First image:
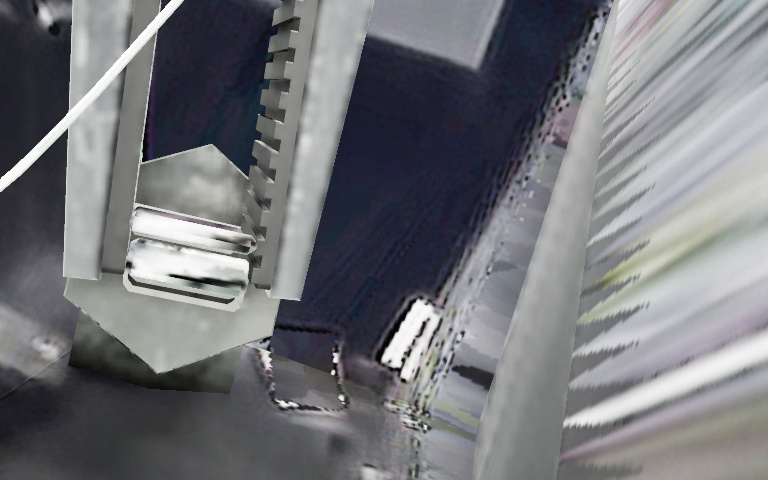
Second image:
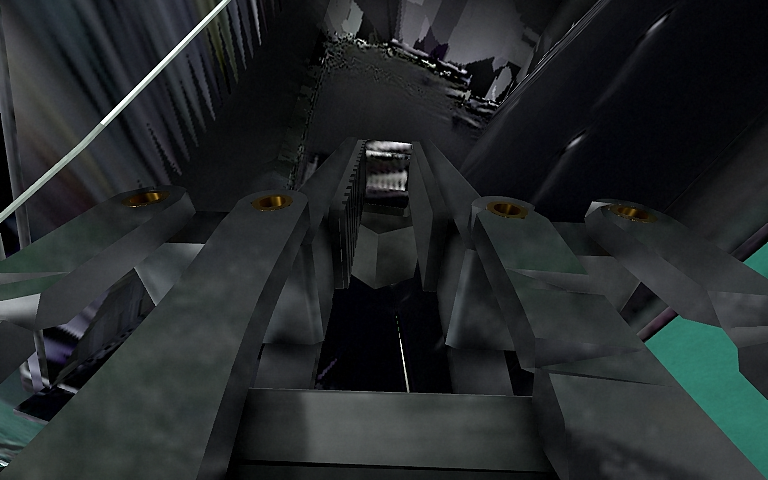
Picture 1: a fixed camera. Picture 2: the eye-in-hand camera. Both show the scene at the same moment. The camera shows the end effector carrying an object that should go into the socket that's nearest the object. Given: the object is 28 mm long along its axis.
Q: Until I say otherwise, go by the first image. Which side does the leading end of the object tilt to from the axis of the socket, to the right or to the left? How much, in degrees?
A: 0.1° right

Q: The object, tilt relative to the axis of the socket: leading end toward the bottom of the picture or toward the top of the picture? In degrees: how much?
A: 5.8° down

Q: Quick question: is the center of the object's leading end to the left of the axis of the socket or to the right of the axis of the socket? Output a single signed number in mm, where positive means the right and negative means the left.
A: -0.1

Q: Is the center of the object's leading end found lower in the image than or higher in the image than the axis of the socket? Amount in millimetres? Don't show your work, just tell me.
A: 0.4 mm higher

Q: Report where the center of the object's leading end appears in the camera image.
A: (185,256)

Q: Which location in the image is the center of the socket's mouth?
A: (185,258)

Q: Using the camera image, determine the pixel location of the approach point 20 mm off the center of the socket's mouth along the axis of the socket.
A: (187,262)

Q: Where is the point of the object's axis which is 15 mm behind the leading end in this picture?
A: (186,249)

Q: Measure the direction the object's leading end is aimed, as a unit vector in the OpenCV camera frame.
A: [-0.27, 0.09, 0.96]

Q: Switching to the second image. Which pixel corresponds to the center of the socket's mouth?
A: (384,203)

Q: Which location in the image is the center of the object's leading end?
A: (385,199)

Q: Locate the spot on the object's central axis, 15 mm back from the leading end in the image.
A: (388,170)

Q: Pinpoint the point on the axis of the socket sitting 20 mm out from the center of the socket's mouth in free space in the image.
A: (387,162)

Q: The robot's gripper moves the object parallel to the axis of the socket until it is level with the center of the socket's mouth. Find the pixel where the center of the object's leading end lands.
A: (384,204)

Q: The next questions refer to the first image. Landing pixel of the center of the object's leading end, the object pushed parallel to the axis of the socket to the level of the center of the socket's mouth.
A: (184,256)
